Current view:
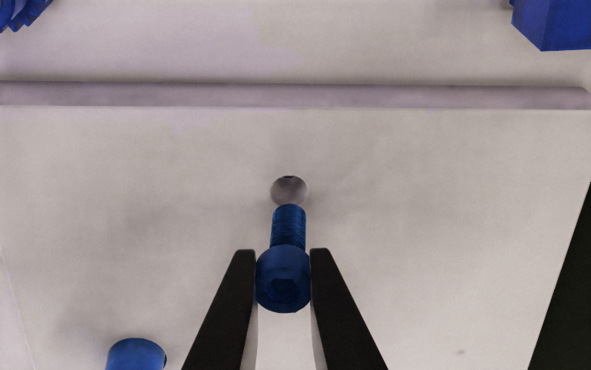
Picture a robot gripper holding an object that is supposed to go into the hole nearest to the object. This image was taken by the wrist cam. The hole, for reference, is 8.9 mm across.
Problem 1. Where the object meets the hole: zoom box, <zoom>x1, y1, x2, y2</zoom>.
<zoom>220, 140, 370, 290</zoom>
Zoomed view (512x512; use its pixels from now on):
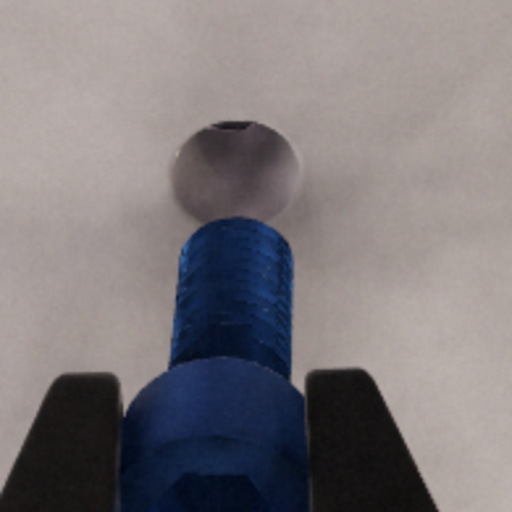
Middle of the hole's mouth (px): [235, 176]
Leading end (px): [237, 261]
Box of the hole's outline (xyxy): [173, 123, 297, 227]
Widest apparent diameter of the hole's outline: 124 px
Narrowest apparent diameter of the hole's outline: 104 px
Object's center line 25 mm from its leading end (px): [218, 486]
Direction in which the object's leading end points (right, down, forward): [0.04, -0.51, 0.86]
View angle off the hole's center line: 33.2 degrees
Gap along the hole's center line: 4.4 mm
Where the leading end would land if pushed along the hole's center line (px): [234, 226]

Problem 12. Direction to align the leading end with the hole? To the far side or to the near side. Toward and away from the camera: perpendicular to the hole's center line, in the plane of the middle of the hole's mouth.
Near side

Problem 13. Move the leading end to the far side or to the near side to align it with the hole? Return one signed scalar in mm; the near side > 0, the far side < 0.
+4.3

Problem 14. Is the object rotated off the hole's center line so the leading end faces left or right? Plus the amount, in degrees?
Right, 4.7 degrees

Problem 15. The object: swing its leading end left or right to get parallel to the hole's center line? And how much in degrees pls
Left, 4.7 degrees

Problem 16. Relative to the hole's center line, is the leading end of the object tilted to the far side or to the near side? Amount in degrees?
Far side, 1.7 degrees

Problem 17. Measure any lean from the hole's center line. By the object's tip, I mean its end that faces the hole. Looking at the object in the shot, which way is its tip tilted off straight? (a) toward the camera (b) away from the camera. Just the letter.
b
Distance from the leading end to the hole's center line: 4.4 mm
